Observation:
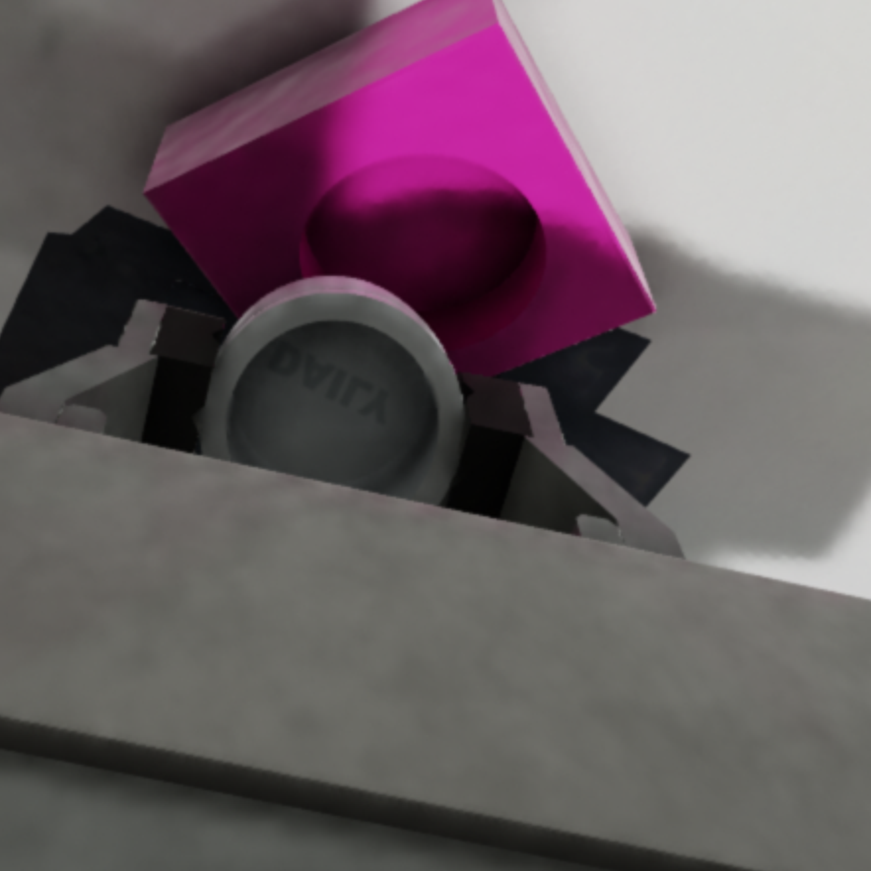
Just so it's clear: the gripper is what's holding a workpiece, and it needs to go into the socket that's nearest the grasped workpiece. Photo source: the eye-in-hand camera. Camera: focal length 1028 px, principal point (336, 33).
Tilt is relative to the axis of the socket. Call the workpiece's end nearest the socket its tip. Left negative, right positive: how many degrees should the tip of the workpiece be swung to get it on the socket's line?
4°
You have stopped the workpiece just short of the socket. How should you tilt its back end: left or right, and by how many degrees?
Left, 4°
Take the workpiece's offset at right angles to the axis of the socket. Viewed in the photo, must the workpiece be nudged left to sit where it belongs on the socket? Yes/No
No
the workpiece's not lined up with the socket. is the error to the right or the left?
to the left
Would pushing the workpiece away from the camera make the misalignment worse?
Yes
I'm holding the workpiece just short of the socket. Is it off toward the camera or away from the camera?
It's off away from the camera.
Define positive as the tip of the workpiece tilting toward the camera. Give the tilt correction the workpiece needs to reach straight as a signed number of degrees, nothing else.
27
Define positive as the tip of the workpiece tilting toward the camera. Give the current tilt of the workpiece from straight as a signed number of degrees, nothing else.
-27
